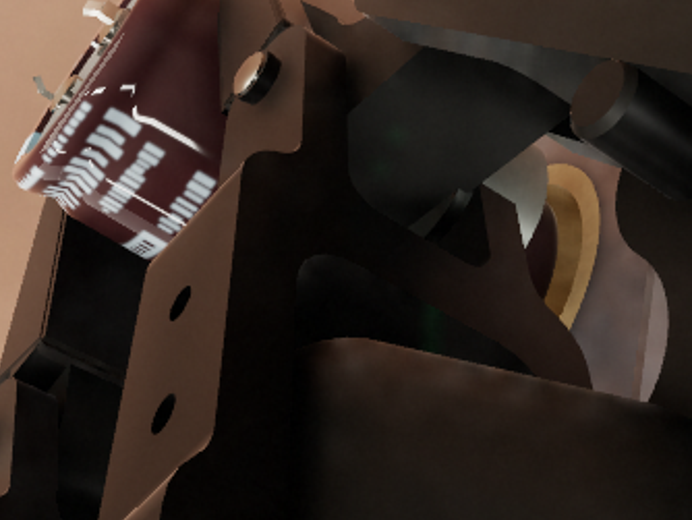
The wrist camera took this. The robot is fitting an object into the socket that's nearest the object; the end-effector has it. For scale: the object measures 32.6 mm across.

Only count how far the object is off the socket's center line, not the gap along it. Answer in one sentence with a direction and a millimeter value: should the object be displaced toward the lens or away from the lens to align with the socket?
It should be displaced 3 mm away from the lens.
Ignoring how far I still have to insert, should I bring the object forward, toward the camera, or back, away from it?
I should bring it back.
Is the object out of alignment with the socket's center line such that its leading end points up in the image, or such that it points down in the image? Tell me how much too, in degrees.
up, 1 degree
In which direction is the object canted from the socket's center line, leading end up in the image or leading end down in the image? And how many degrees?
up, 1 degree
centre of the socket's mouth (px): (487, 306)
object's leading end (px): (483, 304)
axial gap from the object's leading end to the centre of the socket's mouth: 2 mm
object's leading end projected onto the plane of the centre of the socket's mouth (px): (496, 312)
